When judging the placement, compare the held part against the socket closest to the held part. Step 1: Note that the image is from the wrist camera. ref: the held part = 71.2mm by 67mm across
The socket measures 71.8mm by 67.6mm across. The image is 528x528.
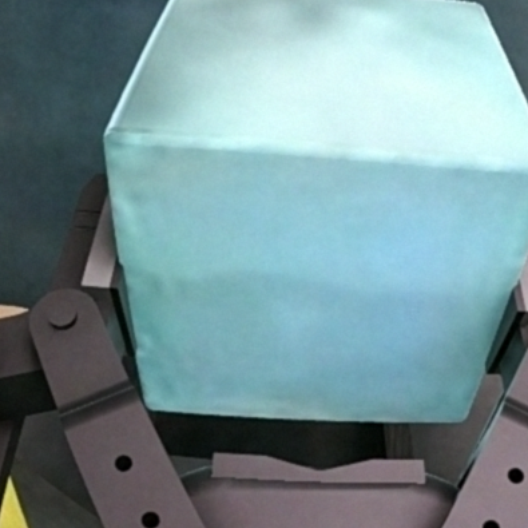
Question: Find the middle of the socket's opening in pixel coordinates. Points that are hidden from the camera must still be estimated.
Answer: x=272, y=370
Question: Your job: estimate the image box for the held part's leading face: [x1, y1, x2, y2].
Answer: [144, 214, 465, 424]
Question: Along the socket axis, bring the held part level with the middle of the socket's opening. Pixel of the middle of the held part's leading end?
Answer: x=301, y=380
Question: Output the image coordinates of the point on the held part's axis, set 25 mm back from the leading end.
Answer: x=314, y=234
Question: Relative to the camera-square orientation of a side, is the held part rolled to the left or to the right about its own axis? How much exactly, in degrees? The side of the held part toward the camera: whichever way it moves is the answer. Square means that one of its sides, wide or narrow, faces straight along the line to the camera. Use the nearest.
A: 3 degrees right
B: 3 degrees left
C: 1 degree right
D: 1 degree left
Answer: A
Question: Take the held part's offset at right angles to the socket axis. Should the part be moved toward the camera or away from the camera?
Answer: away from the camera
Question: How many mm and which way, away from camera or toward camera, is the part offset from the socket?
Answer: 2.9 mm toward the camera.
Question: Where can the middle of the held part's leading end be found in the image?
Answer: x=307, y=309
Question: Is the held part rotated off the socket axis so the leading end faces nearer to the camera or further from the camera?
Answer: further
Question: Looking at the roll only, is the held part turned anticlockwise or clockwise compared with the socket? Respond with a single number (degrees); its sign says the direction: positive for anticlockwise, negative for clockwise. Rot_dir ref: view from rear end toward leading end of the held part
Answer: 1
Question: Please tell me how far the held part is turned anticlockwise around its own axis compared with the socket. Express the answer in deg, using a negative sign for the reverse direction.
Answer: 1
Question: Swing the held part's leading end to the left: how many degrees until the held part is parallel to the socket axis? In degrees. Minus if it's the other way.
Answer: 1
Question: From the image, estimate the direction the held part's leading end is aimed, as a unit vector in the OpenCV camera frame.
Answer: [-0.15, 0.78, 0.61]
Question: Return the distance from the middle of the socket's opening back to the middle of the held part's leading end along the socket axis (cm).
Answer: 2.37
